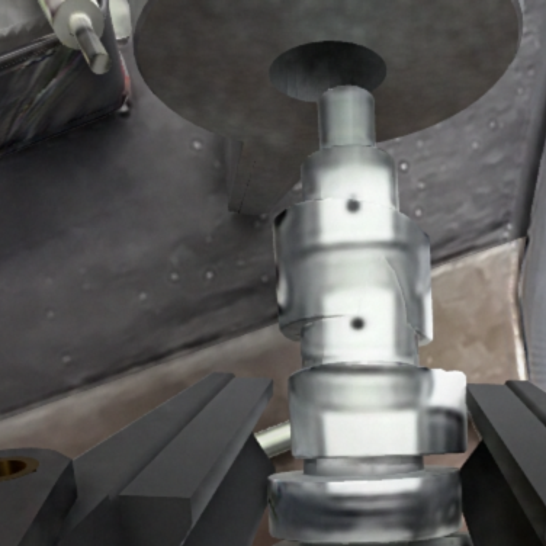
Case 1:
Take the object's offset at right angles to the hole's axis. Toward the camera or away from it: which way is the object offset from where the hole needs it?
Away
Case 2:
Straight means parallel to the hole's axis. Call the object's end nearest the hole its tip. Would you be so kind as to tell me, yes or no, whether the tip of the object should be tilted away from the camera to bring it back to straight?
No
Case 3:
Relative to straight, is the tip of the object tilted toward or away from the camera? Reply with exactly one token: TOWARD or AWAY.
AWAY
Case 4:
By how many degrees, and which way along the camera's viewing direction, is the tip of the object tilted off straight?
4° away from the camera
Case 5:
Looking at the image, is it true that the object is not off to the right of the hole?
No
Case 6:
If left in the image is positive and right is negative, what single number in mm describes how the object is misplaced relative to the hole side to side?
-2.9 mm
